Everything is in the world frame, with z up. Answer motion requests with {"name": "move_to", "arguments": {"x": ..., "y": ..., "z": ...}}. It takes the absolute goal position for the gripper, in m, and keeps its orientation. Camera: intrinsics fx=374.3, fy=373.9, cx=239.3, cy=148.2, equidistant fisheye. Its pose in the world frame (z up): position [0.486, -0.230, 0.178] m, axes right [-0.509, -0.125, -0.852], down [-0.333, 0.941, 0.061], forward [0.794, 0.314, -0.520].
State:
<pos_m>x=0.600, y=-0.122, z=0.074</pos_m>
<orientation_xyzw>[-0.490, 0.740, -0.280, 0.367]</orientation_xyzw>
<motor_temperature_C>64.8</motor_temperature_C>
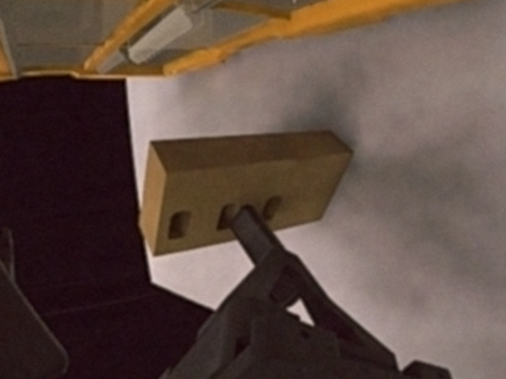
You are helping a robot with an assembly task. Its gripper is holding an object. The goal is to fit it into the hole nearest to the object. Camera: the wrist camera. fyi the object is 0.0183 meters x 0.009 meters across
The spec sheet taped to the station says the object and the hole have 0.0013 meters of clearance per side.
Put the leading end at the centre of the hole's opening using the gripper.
{"name": "move_to", "arguments": {"x": 0.600, "y": -0.122, "z": 0.082}}
